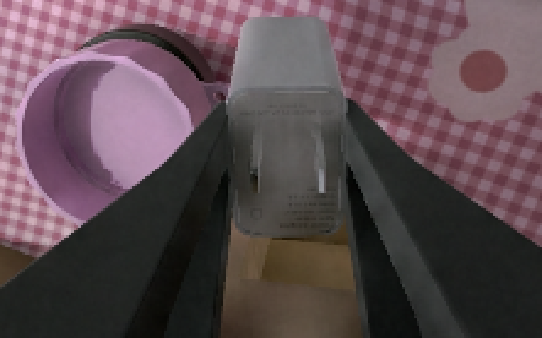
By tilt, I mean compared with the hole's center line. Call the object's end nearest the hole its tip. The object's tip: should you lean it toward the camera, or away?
toward
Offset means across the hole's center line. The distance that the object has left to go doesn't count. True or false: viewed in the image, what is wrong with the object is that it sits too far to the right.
False
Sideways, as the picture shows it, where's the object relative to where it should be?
Too far left
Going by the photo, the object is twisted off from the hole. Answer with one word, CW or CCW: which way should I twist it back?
CW
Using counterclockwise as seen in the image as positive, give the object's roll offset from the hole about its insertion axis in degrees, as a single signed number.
8.1
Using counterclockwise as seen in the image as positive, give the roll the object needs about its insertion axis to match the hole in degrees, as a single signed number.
-8.1
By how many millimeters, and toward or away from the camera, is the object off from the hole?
3 mm away from the camera.
